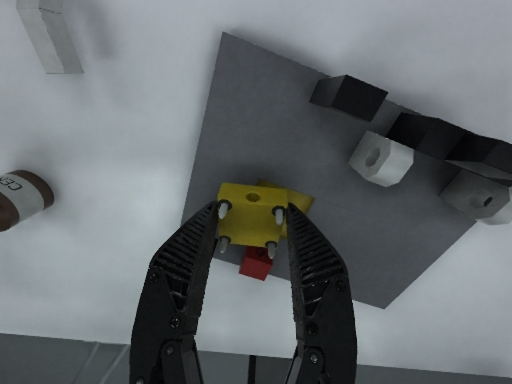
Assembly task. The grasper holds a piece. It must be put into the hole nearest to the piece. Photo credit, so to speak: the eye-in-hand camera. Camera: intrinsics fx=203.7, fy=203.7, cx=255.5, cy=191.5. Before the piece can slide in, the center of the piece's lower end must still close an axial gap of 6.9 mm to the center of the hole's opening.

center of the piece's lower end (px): (252, 208)
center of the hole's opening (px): (276, 212)
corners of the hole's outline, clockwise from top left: (258, 178), (316, 198), (291, 242), (240, 225)
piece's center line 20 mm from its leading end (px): (249, 227)
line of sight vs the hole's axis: 33°
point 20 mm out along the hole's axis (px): (277, 227)
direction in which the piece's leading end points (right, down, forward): [0.07, -0.62, 0.78]
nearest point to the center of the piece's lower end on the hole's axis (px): (276, 217)
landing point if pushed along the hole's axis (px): (252, 203)
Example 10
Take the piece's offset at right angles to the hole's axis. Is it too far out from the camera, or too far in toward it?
Too far in toward the camera, 7.3 mm.
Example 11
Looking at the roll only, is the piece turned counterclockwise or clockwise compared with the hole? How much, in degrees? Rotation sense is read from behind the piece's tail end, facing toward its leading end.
13° counterclockwise
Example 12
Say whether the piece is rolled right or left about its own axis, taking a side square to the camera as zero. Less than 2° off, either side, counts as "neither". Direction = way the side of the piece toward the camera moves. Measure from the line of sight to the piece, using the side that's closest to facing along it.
neither
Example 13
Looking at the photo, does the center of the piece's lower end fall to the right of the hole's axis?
no
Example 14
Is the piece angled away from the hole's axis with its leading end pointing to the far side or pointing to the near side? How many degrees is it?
12° to the near side
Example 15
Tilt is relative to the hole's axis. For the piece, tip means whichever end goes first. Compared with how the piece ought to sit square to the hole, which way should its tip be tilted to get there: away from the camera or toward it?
Away from the camera
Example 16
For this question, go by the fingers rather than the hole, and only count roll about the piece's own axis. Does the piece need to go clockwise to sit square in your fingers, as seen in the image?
No
